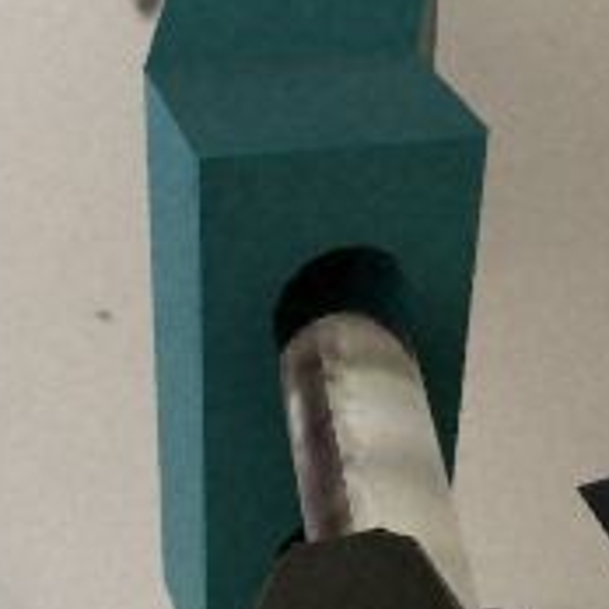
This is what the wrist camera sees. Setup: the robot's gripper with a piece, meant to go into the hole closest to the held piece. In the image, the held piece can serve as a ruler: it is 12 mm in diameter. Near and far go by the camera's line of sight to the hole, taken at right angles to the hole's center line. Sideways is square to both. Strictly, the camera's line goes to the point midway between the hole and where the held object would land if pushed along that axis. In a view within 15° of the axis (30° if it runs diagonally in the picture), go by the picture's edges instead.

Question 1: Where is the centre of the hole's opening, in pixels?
(347,316)
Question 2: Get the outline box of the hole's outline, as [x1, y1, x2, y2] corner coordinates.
[272, 246, 420, 382]
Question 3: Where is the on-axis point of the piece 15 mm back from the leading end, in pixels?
(370,473)
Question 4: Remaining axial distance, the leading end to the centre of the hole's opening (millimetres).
2.6 mm
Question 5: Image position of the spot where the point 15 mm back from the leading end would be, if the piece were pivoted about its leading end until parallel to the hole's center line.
(402,446)
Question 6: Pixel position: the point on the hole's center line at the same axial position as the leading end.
(356,331)
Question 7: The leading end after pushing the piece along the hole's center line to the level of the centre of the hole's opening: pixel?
(336,339)
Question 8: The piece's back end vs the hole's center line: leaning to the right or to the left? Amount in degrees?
13° left
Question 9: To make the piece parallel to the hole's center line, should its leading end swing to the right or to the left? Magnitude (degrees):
13° left
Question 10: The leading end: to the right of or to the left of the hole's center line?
left
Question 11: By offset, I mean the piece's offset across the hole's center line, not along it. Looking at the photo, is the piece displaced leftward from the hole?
Yes
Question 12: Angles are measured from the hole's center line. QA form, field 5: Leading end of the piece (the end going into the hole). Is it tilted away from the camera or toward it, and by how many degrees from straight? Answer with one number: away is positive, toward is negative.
-4°
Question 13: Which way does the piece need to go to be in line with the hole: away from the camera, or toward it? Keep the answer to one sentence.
It needs to go toward the camera.
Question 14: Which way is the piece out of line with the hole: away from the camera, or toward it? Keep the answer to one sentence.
It is out of line away from the camera.
